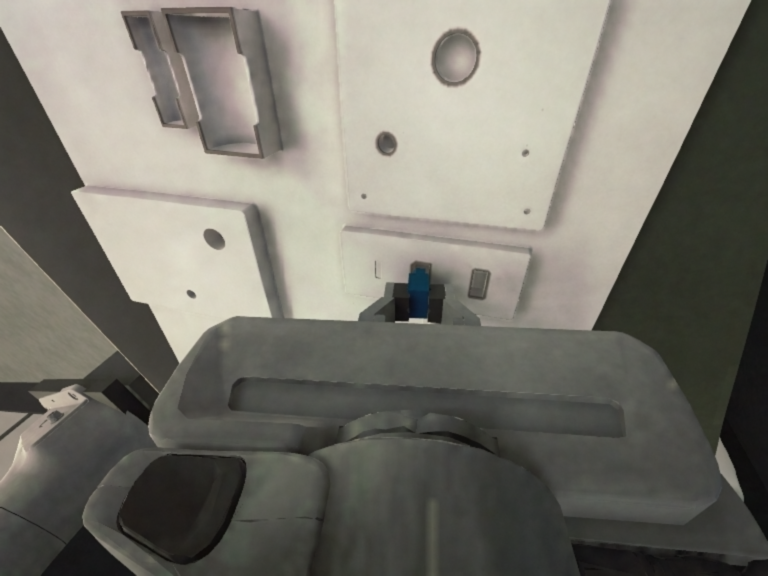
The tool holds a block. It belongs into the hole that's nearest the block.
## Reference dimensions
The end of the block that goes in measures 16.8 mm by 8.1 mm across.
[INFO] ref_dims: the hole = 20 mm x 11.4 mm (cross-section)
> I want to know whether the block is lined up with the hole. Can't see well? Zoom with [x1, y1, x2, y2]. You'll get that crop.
[380, 240, 480, 340]
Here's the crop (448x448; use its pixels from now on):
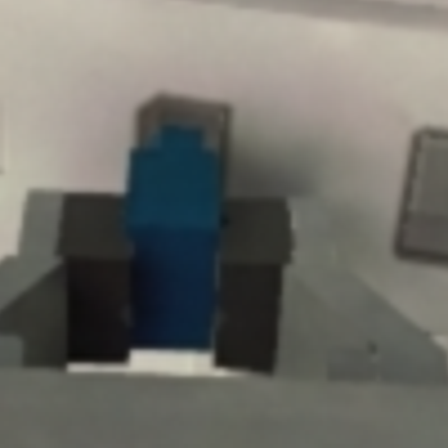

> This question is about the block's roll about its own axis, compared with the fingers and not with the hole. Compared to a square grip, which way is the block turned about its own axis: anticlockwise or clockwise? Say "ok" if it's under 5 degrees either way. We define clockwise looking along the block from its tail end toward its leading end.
ok

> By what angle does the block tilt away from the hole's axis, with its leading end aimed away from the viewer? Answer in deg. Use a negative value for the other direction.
2

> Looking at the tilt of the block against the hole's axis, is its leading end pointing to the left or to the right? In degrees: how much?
10 degrees left

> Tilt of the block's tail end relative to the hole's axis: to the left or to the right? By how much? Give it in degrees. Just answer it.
10 degrees right

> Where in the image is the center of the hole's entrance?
[179, 162]

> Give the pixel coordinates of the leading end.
[175, 176]

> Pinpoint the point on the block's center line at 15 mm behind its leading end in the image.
[173, 239]

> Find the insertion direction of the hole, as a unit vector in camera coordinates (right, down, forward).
[0.27, -0.57, 0.77]

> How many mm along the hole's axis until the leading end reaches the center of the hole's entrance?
3.5 mm

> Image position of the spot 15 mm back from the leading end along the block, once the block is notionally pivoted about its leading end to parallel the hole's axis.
[154, 237]

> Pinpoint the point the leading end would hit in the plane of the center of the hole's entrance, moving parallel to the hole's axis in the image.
[180, 162]

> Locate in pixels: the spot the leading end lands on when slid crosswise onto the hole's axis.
[174, 175]
